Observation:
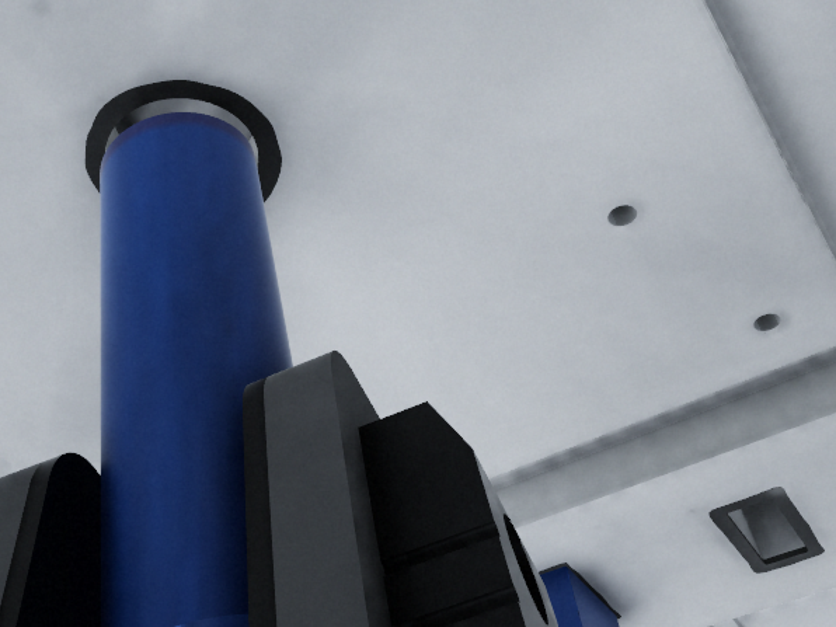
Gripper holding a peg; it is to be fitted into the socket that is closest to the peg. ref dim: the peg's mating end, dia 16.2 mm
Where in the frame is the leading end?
[178, 168]

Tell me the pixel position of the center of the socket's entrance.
[181, 159]

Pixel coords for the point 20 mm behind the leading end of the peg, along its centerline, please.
[193, 321]

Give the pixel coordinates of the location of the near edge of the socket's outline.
[186, 98]

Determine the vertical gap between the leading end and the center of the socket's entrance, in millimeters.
6

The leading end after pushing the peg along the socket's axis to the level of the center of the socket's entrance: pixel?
[181, 130]

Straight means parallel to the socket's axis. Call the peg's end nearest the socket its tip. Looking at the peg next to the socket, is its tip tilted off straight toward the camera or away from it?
Its tip is tilted off toward the camera.

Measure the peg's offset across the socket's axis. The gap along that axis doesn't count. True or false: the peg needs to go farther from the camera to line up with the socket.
True

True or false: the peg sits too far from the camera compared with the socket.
False
